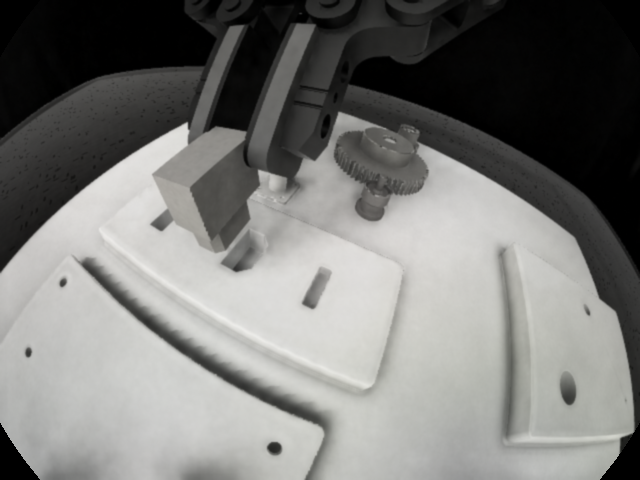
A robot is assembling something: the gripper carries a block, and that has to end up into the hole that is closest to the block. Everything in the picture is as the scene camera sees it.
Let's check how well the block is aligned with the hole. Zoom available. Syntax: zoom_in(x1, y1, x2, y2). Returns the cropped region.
zoom_in(100, 120, 340, 360)
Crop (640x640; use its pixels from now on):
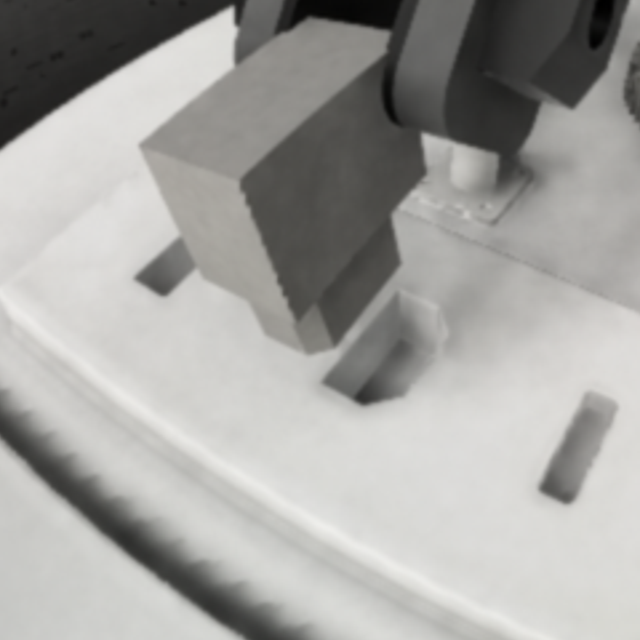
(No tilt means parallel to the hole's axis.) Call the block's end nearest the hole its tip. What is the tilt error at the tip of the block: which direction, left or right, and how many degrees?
Right, 8.7°
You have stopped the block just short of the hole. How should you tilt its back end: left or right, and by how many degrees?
Right, 8.7°
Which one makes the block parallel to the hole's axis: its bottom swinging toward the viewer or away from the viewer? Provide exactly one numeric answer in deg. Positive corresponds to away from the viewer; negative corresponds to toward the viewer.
-1.3
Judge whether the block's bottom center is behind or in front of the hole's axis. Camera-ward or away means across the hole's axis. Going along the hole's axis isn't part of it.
in front
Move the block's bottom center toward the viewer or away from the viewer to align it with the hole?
away
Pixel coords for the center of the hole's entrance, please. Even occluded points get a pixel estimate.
(393, 348)
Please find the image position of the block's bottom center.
(339, 291)
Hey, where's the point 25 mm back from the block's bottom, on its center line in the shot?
(278, 92)
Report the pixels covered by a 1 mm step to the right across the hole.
7.6
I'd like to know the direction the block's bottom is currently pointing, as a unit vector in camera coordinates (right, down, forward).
[-0.05, 0.61, 0.79]
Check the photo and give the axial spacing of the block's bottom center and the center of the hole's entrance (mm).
16.7 mm
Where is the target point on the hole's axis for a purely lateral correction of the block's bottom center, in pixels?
(390, 255)
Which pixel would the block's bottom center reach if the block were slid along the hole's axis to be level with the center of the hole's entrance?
(350, 383)
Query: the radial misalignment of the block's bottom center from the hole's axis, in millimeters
7.6 mm
